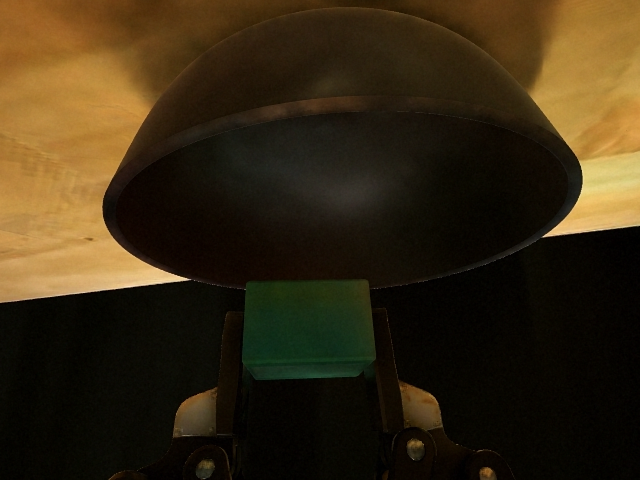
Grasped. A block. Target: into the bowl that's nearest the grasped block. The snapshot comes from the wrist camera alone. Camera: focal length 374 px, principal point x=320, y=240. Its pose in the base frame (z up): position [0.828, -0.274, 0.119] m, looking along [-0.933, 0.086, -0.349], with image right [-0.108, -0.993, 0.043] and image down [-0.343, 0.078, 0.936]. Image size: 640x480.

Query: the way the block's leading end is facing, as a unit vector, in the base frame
[-0.12, 0.01, -0.99]

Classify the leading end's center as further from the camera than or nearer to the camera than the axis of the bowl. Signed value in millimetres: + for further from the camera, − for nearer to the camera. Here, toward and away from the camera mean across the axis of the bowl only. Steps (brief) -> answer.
Leading end at x=306, y=297, bowl at x=338, y=245
Gap along the axis ≈ 22.3 mm
Pushed straight in, it lands at x=304, y=240
Its miss has a component of 7.4 px nearer to the camera
Scale that way ≈ 0.86 px/mm
Offset = 7.4 / 0.86 = 8.6 mm
=> -8.6

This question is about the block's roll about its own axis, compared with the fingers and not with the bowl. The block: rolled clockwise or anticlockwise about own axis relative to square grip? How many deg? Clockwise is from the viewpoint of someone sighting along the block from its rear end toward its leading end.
Clockwise, 1°

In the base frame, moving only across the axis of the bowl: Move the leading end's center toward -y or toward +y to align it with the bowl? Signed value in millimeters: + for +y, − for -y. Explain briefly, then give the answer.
Move to the right ≈ 13.4 mm, along [-0.09, -1.00, 0.00]
Move further from the camera ≈ 8.7 mm, along [-1.00, 0.09, 0.00]
y: 13.4 × -1.0 + 8.7 × 0.09 = -12.6 mm
=> -12.6

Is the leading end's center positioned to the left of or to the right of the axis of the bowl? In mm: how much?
Left, 13.4 mm

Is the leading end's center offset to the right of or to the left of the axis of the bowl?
Left

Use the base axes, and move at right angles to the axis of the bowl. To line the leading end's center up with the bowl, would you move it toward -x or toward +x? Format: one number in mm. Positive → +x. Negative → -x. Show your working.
Move to the right ≈ 13.4 mm, along [-0.09, -1.00, 0.00]
Move further from the camera ≈ 8.7 mm, along [-1.00, 0.09, 0.00]
x: 13.4 × -0.09 + 8.7 × -1.0 = -9.9 mm
=> -9.9

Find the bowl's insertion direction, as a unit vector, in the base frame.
[0.00, 0.00, -1.00]

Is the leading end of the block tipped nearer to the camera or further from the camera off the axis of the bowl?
Further

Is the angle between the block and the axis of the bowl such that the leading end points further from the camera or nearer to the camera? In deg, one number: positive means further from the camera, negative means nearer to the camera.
7

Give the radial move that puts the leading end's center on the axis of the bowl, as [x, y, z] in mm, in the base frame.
[-9.8, -12.6, 0.0]
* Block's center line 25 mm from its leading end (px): x=308, y=368
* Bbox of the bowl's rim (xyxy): [116, 112, 570, 290]
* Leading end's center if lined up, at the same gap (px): x=342, y=300
